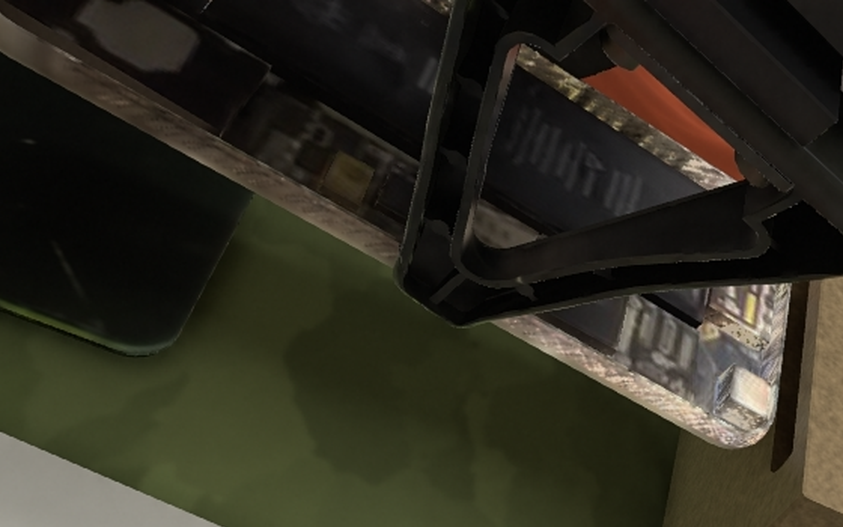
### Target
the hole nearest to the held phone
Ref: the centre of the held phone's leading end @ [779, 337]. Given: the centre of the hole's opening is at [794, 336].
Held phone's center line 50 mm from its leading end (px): [554, 200]
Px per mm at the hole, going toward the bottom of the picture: 5.2
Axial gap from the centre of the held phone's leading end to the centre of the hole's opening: 2.4 mm
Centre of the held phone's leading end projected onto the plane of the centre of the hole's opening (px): [790, 342]
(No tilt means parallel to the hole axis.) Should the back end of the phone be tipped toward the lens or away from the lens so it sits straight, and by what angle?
Away from the lens, 4°
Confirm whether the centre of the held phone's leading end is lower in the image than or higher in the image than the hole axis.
Lower
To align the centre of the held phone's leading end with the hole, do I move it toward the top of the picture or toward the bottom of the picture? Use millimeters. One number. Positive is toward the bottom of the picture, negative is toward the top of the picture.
-1.3
